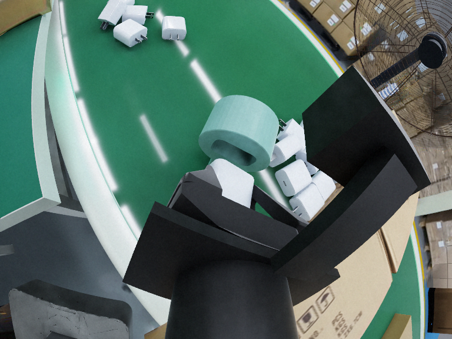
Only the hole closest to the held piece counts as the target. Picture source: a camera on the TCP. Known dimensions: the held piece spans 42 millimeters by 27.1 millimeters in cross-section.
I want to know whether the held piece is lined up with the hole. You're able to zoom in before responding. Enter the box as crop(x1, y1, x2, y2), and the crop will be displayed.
crop(200, 130, 300, 230)
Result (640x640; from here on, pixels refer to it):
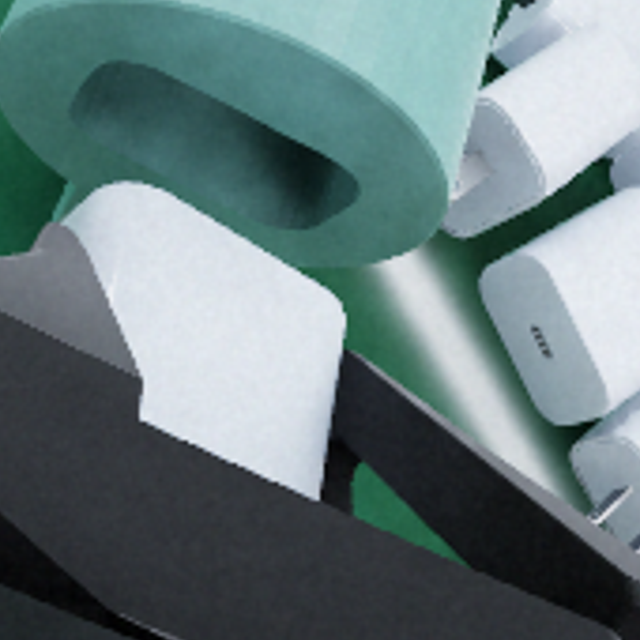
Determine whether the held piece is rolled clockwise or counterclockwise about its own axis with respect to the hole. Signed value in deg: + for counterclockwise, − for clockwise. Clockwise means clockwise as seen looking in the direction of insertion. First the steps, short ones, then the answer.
Across its leading end, its midline runs from (69, 209) to (310, 350)
Matched to the hole, that would run from (61, 219) to (320, 342)
So it's rolled about 7° clockwise
=> -7
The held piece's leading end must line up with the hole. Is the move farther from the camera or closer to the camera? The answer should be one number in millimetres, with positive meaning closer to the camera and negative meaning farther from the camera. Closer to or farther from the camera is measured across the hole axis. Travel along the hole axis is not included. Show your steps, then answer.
Leading end at (195, 282), hole at (211, 151)
Gap along the axis ≈ 21.5 mm
Pushed straight in, it lands at (240, 155)
Its miss has a component of 6.4 px closer to the camera
Scale that way ≈ 3.12 px/mm
Offset = 6.4 / 3.12 = 2.1 mm
=> -2.1
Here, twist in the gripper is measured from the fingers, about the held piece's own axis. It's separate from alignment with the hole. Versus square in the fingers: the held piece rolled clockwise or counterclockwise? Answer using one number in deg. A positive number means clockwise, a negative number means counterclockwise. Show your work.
Across its leading end, its midline runs from (69, 209) to (310, 350)
Square in the fingers, that would run from (63, 216) to (318, 344)
So it's rolled about 5° clockwise
=> 5
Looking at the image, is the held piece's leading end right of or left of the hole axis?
right
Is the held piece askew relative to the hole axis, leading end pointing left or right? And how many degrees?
5° left
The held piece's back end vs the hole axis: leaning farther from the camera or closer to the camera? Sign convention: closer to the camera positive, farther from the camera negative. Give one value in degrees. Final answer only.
16
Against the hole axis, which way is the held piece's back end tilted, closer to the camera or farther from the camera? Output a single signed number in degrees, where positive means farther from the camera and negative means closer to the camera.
-16
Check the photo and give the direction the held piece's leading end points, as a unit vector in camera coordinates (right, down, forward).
[0.20, -0.75, 0.63]
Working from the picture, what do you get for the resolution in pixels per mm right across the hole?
6.7
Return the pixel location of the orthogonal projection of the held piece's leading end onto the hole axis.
(165, 277)
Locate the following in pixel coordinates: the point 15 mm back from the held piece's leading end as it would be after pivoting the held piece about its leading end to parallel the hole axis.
(160, 378)
